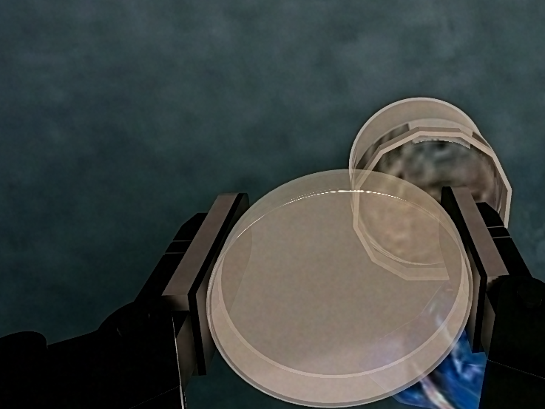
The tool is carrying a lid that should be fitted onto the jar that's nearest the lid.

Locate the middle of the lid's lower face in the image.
[345, 280]
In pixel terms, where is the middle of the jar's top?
[433, 208]
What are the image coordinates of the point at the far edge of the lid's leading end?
[364, 375]
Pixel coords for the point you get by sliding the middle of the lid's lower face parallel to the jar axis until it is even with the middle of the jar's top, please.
[348, 211]
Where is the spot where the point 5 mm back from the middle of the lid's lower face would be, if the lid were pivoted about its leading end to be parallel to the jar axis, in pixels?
[345, 294]
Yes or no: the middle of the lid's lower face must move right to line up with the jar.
Yes
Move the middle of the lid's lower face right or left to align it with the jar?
Right
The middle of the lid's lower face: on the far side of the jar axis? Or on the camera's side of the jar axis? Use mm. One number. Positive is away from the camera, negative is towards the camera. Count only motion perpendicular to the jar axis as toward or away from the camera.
-4.2
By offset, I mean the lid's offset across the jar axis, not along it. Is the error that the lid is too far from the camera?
No
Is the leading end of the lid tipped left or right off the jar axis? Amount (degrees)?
Right, 1°
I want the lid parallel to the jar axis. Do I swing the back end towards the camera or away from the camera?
Towards
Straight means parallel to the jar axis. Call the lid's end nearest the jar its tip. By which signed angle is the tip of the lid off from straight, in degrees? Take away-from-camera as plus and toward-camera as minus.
-6°
